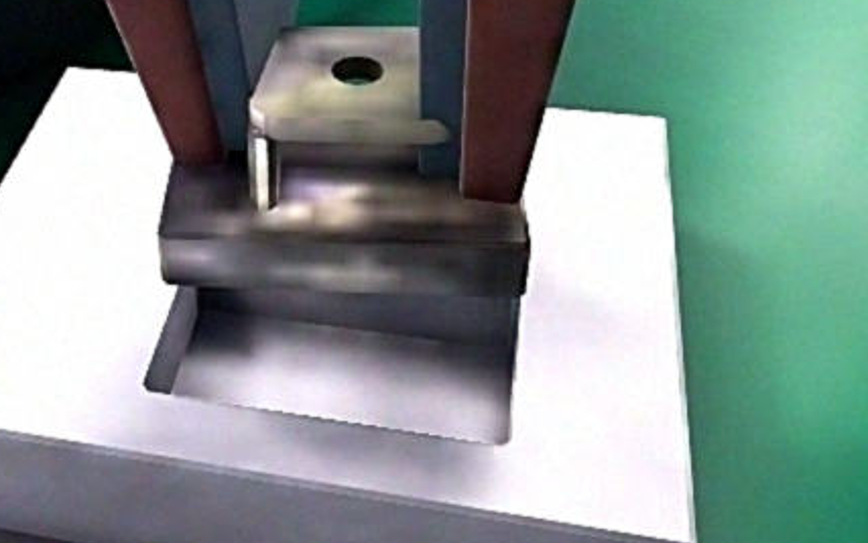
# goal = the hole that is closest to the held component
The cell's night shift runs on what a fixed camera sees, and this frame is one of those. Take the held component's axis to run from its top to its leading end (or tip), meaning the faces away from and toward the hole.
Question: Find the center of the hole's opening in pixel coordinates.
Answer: (336, 335)
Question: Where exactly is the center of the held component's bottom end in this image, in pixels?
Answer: (341, 223)
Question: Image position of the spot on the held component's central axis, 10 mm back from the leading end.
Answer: (342, 120)
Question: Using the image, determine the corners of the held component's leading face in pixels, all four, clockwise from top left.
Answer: (184, 159), (507, 167), (526, 298), (160, 285)
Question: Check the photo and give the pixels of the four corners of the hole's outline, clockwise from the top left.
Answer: (193, 244), (521, 284), (511, 446), (140, 390)
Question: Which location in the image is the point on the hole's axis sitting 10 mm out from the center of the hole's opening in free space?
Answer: (335, 245)
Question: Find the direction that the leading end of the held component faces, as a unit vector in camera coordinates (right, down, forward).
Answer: [0.07, 0.82, 0.57]
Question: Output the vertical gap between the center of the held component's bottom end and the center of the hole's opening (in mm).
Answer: 10.4 mm
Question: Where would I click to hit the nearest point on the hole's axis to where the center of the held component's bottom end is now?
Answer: (335, 241)
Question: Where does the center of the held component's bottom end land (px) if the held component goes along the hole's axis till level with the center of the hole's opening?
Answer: (342, 317)
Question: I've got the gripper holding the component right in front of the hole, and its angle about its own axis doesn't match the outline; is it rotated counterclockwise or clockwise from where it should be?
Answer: It's rotated 8° counterclockwise from where it should be.
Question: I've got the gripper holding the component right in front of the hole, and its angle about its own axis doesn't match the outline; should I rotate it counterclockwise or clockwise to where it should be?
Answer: Rotate it 8° clockwise.
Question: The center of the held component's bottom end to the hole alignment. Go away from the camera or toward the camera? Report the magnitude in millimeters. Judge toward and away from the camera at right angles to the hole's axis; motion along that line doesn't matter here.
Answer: Toward, 2.1 mm
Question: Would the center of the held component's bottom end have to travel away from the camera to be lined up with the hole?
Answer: No
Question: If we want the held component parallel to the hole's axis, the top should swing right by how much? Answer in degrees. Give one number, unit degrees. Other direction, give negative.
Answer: -1
